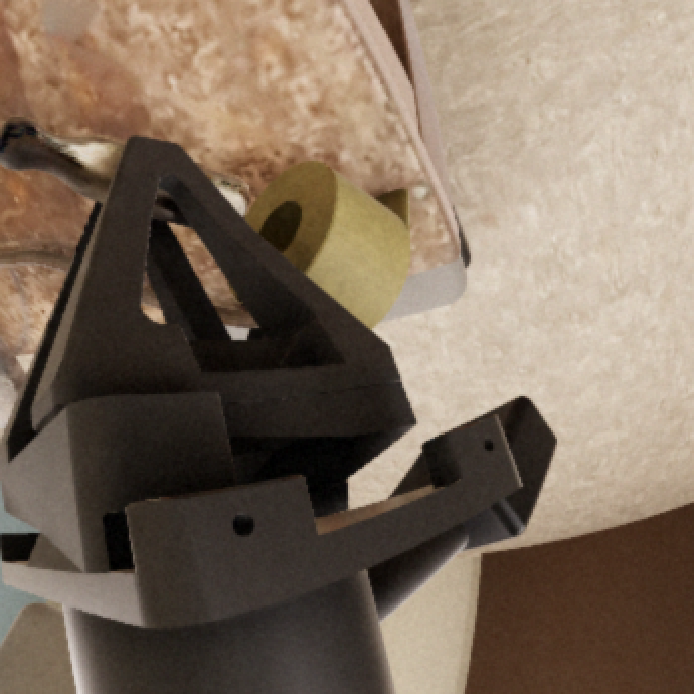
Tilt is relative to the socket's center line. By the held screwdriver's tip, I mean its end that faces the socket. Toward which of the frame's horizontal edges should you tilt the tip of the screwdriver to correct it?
Toward the bottom edge
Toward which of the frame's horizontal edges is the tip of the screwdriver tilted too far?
Toward the top edge
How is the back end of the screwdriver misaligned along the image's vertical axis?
Tilted down
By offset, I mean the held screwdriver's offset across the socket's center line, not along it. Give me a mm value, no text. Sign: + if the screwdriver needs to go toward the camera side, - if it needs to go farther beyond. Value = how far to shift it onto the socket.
4
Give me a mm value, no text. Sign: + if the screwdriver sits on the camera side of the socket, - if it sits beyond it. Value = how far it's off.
-4
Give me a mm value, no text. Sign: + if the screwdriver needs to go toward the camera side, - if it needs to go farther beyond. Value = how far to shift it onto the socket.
4
